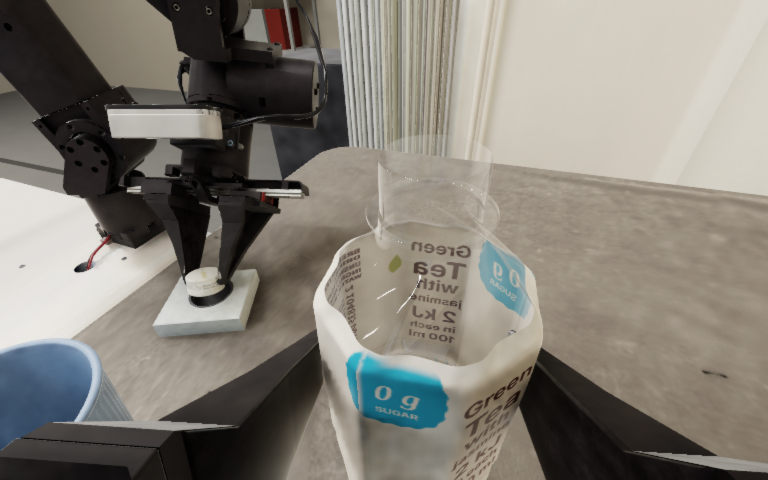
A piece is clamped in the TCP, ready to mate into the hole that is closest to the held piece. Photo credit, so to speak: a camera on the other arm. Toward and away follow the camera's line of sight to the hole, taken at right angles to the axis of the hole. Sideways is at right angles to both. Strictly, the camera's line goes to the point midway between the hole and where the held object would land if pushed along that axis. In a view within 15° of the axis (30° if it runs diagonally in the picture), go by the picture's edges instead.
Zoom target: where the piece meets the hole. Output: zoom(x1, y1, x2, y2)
zoom(140, 260, 240, 360)
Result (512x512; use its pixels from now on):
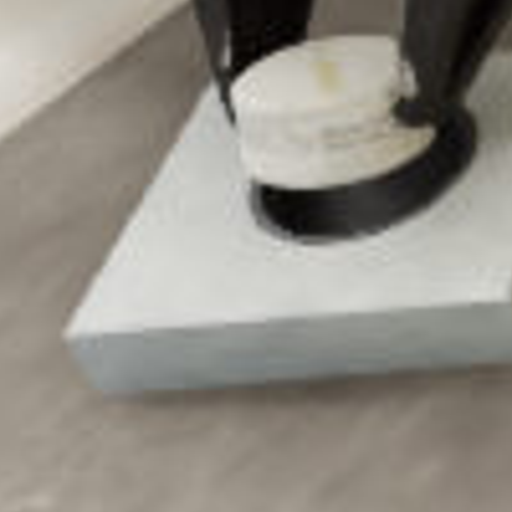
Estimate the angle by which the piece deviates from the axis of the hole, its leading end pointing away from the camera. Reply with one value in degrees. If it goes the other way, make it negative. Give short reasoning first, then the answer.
Leading end at [342, 146]
10 mm back along its center line: [332, 95]
If it were straight, that would be at [322, 104]
The difference has a component of 6.6 px farther from the camera
At about 3.39 px/mm, that's 6.6 / 3.39 = 1.9 mm
Its upper end leans asin(1.9 / 10) = 11° that way, so its leading end points closer to the camera
Final answer: -11
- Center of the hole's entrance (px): [365, 164]
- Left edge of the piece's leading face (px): [247, 169]
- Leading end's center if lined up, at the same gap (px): [355, 144]
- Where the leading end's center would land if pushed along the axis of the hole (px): [351, 166]
